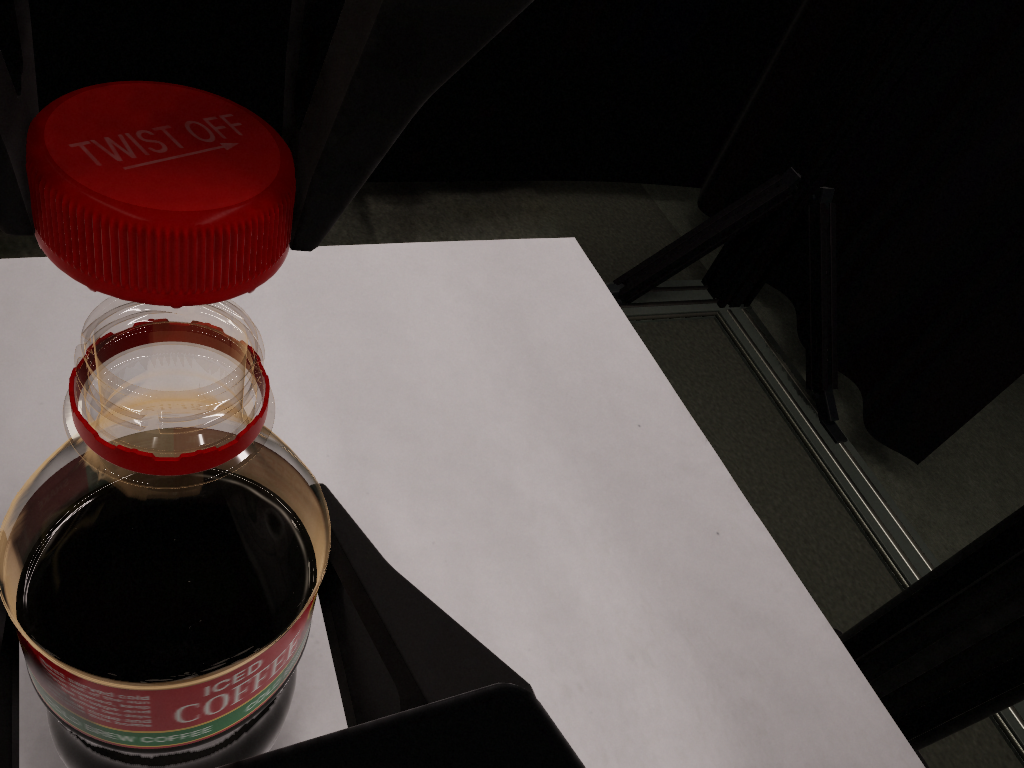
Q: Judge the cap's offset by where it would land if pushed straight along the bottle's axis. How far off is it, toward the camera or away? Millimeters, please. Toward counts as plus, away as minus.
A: +4.4 mm

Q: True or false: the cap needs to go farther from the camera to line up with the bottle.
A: True

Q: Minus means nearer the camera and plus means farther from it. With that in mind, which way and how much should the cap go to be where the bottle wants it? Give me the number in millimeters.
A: +4.4 mm
